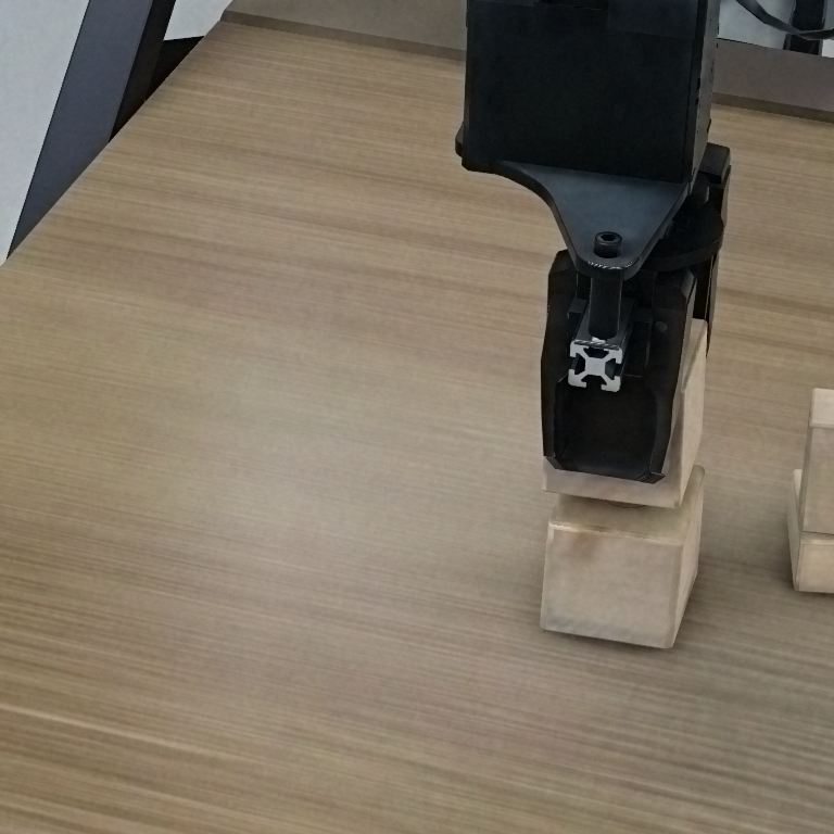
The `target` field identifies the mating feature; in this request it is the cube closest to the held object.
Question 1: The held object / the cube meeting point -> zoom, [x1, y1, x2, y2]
[480, 320, 760, 600]
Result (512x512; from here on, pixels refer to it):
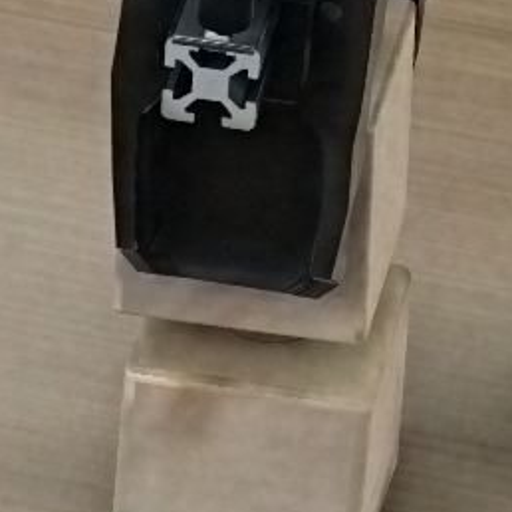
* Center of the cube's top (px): [270, 314]
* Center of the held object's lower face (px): [260, 262]
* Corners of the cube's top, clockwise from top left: [172, 224], [414, 261], [373, 408], [122, 368]
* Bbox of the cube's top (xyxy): [122, 224, 414, 408]
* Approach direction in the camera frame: [-0.03, 0.84, 0.55]
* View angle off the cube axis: 55.7 degrees
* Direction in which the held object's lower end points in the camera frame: [-0.02, 0.85, 0.53]
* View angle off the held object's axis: 57.1 degrees
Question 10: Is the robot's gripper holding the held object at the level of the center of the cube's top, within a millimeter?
No
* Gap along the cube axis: 5.7 mm
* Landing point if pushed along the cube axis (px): [257, 302]
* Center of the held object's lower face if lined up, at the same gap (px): [274, 274]
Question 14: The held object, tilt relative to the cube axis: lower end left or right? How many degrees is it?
Right, 0.5 degrees
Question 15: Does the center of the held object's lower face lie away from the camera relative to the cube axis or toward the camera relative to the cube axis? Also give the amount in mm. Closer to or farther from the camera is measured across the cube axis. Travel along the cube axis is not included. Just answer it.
Away, 2.3 mm
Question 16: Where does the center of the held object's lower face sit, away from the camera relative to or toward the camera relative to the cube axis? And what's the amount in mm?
Away, 2.3 mm
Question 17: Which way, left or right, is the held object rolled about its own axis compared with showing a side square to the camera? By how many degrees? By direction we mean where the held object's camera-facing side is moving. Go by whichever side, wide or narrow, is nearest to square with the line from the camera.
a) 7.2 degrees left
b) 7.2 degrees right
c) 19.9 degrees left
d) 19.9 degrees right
a
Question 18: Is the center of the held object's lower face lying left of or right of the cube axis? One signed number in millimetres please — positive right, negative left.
-1.7
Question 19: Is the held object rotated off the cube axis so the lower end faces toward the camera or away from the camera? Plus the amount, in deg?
Toward, 0.9 degrees
